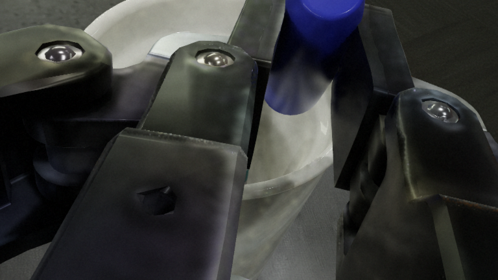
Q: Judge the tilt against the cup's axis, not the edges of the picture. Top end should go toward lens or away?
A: away

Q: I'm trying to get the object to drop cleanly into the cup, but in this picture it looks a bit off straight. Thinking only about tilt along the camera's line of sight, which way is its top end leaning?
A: Toward the camera

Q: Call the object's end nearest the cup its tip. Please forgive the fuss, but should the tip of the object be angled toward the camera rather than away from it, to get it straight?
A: Yes

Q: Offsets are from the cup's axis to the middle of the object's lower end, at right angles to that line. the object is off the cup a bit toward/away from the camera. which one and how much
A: toward, 8.2 mm

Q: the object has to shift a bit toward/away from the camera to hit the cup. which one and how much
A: away, 8.2 mm

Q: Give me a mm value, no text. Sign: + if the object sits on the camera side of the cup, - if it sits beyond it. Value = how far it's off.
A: 8.2

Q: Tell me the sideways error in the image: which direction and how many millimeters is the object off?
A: Right, 22.2 mm

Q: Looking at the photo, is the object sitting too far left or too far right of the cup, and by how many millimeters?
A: Too far right, 22.2 mm

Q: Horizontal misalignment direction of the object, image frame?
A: right
